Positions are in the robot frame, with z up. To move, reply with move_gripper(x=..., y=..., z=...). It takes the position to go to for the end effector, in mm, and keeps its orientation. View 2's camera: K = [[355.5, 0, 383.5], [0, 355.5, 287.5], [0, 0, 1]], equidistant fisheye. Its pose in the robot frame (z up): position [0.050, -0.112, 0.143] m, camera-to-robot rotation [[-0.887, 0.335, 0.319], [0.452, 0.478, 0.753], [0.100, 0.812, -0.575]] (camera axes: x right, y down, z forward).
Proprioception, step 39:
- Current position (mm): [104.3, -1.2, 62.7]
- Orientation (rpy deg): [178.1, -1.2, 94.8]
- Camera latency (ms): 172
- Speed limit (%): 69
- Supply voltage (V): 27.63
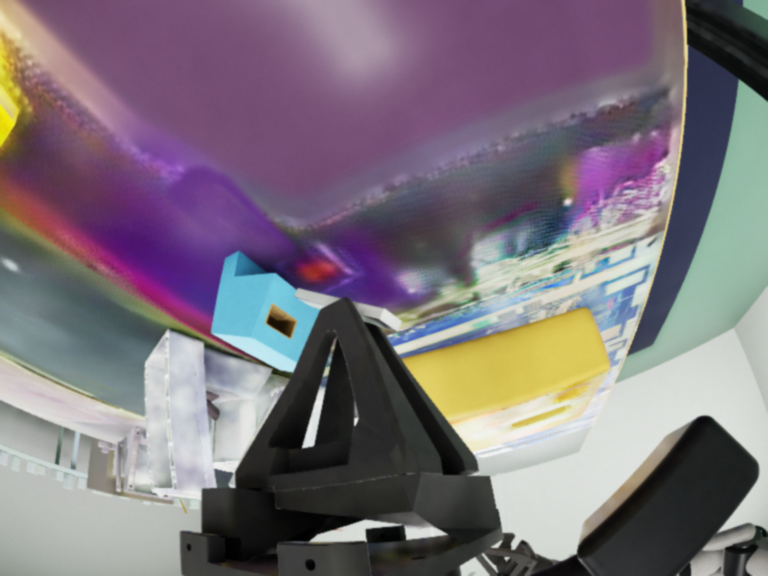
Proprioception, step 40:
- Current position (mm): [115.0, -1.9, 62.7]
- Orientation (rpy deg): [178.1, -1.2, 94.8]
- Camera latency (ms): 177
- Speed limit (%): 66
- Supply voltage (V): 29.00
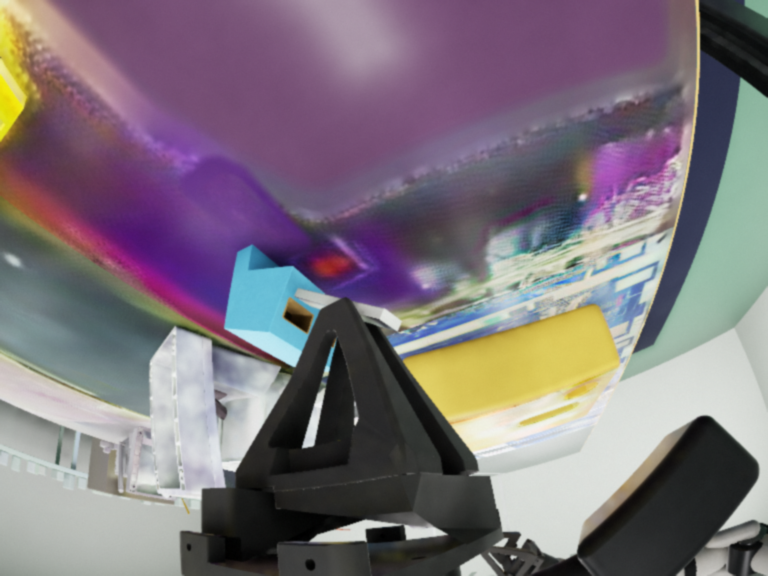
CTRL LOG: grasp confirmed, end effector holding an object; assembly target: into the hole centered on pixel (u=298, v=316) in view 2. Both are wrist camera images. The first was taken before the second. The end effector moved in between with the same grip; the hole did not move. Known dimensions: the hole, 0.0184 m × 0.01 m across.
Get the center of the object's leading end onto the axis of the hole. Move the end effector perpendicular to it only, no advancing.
move_gripper(x=118.0, y=1.1, z=70.8)
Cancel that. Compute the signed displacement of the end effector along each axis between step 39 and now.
[10.7, -0.7, 0.0]
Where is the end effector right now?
[115.0, -1.9, 62.7]
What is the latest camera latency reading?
177 ms
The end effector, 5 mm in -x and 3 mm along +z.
move_gripper(x=110.0, y=-1.9, z=65.7)
